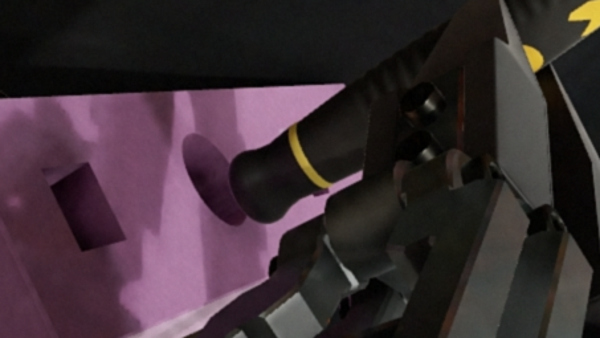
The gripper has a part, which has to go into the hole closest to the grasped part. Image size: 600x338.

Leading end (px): (244, 195)
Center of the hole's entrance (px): (215, 179)
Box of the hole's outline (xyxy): [182, 133, 246, 226]
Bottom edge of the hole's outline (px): (241, 224)
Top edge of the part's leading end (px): (225, 164)
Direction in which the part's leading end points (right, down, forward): [-0.82, 0.52, 0.23]
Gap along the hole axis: 5.0 mm
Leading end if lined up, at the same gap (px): (238, 164)
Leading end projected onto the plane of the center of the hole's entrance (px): (220, 209)
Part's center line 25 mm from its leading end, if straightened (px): (366, 121)
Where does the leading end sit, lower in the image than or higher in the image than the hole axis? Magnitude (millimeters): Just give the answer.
5.0 mm lower
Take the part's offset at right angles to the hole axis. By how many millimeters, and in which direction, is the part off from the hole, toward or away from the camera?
4.5 mm toward the camera
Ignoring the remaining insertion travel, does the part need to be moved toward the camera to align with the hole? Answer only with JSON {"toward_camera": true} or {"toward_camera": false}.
{"toward_camera": false}
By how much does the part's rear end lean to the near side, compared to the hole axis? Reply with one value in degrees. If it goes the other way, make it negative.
1
